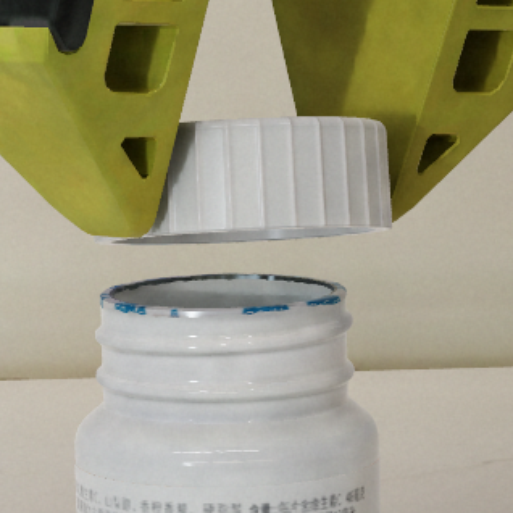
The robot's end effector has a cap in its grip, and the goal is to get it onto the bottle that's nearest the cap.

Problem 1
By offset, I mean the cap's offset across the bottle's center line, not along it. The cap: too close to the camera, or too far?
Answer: Too close
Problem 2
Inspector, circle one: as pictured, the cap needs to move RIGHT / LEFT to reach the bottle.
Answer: Left
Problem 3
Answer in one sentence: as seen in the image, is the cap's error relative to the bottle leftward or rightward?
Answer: Its error is rightward.
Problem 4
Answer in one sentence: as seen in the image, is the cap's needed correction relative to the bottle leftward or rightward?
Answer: Its needed correction is leftward.
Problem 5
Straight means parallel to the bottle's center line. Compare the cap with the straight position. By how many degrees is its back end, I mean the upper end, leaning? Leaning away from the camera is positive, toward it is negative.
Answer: +10°
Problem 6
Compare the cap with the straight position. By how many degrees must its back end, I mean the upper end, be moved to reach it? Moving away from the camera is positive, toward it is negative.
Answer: -10°
